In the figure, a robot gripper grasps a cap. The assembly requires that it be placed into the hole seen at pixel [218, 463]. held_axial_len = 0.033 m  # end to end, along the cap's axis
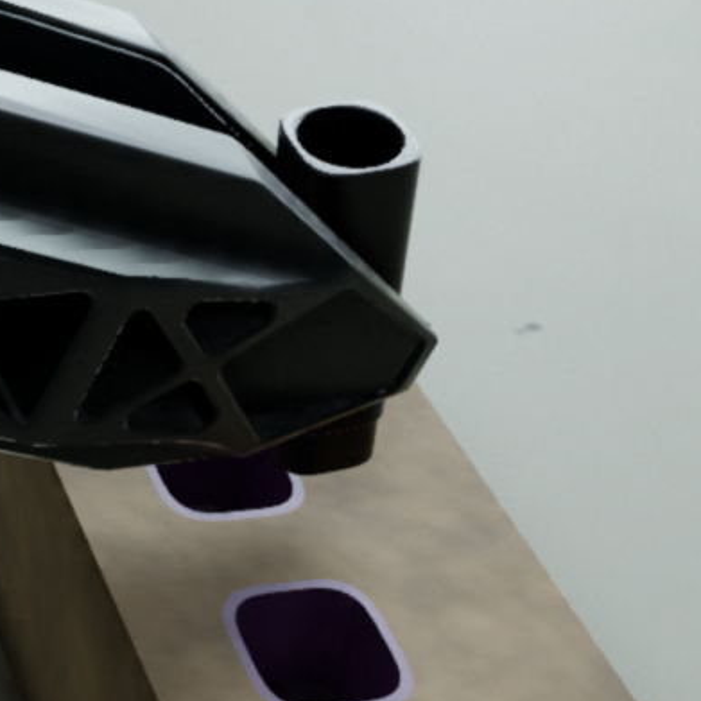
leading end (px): (313, 439)
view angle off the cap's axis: 49°
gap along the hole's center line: 8 mm
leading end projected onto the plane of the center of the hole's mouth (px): (295, 504)
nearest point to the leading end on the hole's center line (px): (234, 399)
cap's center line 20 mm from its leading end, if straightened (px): (362, 261)
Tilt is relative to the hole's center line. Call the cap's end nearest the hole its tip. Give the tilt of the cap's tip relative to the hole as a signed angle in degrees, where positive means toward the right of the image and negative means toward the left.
+6°
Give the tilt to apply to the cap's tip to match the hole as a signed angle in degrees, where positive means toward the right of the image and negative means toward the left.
-6°
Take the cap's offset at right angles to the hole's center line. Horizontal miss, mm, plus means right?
8 mm
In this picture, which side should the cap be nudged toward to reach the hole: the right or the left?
It should be nudged toward the left.
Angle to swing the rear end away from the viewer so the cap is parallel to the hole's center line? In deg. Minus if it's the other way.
3
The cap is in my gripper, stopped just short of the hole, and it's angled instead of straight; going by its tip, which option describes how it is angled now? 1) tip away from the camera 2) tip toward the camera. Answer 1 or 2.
1
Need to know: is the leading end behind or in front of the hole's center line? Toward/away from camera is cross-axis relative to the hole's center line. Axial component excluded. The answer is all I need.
in front
